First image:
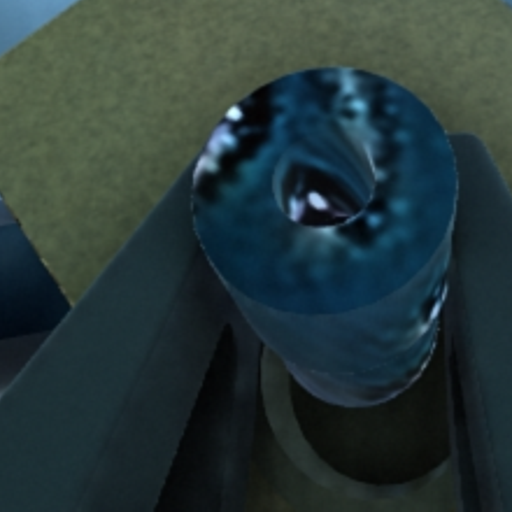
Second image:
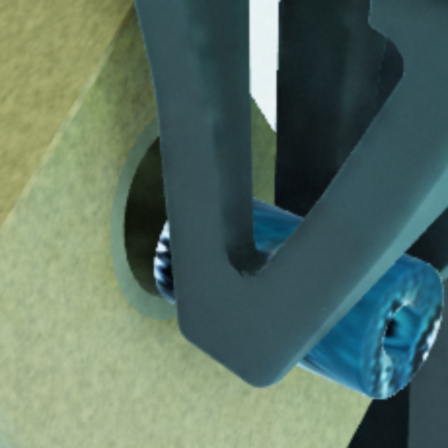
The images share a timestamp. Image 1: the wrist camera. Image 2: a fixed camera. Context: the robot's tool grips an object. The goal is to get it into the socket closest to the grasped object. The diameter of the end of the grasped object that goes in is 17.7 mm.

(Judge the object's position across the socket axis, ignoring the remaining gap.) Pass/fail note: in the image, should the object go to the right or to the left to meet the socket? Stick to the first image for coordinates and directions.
To the right
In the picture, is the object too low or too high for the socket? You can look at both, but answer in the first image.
It's too high in the picture.
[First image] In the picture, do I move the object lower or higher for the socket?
Move it lower in the picture.
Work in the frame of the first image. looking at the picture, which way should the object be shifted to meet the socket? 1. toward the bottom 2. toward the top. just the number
1
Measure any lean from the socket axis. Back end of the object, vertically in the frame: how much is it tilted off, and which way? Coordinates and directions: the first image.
10°, up
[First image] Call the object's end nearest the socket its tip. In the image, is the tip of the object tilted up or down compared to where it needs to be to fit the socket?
down
